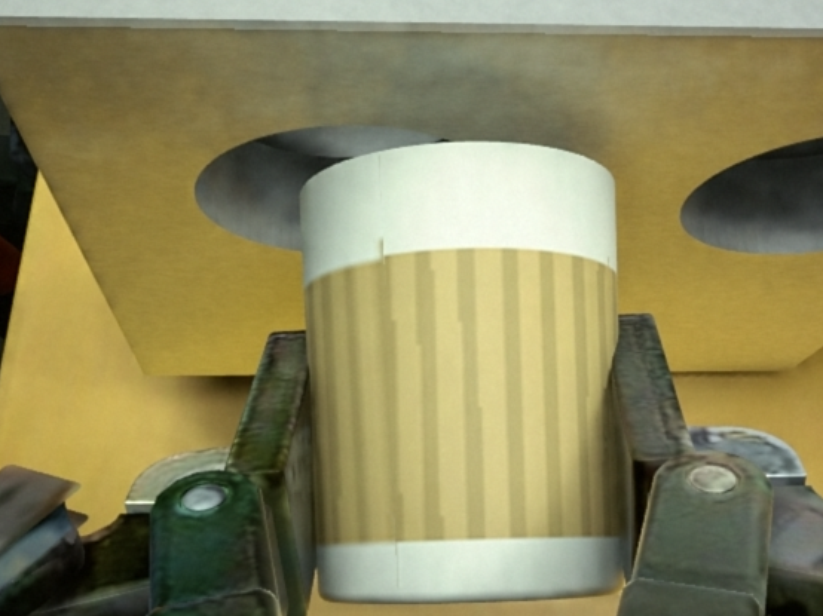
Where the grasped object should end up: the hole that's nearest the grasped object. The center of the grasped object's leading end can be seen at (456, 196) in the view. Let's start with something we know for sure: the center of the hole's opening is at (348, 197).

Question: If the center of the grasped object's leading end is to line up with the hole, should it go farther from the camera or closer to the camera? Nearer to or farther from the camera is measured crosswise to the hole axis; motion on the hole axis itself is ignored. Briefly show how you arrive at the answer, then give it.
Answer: Leading end at (456, 196), hole at (348, 197)
Gap along the axis ≈ 4.3 mm
Pushed straight in, it lands at (455, 167)
Its miss has a component of 27.0 px closer to the camera
Scale that way ≈ 3.04 px/mm
Offset = 27.0 / 3.04 = 8.9 mm
Answer: Farther
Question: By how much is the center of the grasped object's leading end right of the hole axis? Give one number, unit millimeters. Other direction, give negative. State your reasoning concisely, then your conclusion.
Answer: Leading end at (456, 196), hole at (348, 197)
Gap along the axis ≈ 4.3 mm
Pushed straight in, it lands at (455, 167)
Its miss has a component of 107.0 px right
Scale that way ≈ 7.09 px/mm
Offset = 107.0 / 7.09 = 15.1 mm
Answer: 15.1
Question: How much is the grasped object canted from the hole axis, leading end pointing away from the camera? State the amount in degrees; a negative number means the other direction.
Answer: -7
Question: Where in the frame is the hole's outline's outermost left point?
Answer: (196, 202)
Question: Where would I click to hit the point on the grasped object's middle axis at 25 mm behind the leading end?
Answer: (462, 376)
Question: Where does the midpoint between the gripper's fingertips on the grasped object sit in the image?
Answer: (466, 380)
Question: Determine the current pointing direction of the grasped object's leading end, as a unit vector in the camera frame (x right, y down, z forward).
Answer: [-0.03, -0.99, 0.14]
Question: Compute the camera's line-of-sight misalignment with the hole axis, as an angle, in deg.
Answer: 66
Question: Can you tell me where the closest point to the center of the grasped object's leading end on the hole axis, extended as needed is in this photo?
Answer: (349, 225)
